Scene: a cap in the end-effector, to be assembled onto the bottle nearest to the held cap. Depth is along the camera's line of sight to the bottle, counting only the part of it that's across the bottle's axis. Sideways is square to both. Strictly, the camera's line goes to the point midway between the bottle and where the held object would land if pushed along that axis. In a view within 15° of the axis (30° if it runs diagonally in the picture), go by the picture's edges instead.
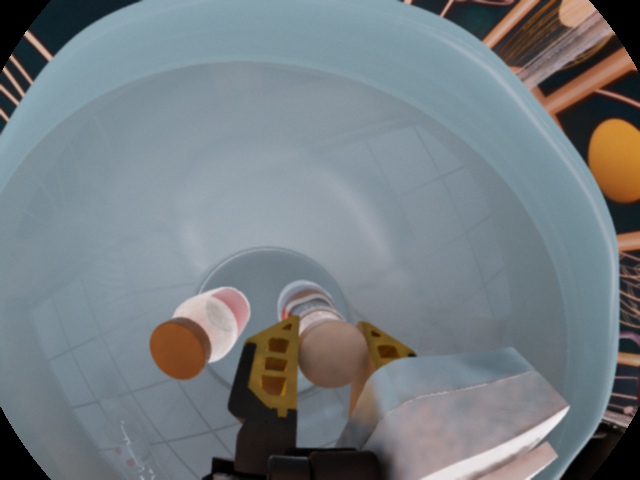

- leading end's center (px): (329, 350)
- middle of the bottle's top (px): (323, 341)
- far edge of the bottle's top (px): (336, 362)
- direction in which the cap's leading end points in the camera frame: [-0.15, 0.23, 0.96]
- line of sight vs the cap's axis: 16 degrees
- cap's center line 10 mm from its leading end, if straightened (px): (333, 356)
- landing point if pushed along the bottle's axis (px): (323, 341)
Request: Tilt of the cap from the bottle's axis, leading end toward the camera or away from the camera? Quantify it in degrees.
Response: away, 7 degrees
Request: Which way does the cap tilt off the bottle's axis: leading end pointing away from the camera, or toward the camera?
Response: away
